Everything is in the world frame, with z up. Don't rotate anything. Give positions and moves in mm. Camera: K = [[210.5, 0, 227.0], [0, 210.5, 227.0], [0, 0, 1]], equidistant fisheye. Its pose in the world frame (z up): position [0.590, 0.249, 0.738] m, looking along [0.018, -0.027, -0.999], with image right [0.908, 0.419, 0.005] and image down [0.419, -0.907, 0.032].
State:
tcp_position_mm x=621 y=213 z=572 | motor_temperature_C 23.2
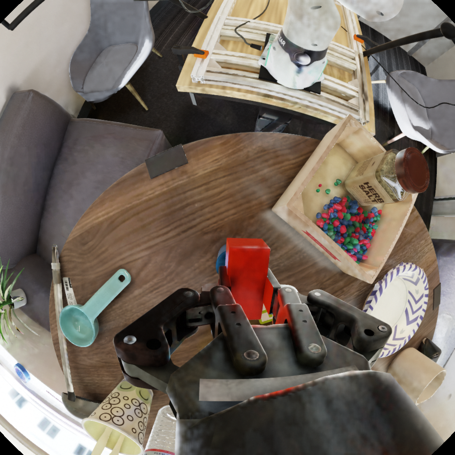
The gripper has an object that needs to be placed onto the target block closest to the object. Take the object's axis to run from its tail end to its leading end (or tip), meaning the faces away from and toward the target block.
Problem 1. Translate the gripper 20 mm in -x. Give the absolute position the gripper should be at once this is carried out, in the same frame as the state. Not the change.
x=601 y=213 z=572

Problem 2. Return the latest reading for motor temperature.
23.2 C
